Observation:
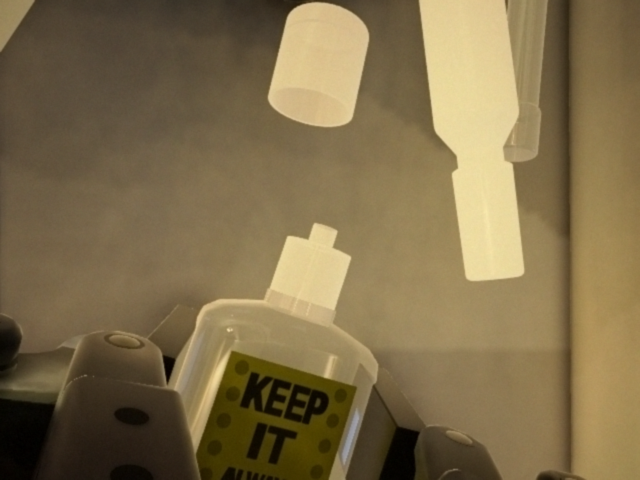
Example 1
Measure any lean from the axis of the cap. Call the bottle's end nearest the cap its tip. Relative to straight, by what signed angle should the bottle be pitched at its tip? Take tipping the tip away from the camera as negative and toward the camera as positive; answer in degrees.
-2°

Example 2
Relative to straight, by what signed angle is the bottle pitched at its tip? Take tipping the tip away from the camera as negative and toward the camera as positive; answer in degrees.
+2°

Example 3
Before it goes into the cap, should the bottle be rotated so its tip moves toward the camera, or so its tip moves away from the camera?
It should be rotated so its tip moves away from the camera.

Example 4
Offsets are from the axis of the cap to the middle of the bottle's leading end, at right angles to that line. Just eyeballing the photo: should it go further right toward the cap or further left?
It should go further left.

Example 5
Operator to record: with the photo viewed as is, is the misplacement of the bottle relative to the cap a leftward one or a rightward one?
Rightward

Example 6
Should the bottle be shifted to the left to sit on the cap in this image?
Yes

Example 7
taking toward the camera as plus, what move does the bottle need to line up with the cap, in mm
-5.8 mm

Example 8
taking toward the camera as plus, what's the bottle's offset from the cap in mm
+5.8 mm

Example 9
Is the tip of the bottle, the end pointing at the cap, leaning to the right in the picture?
Yes
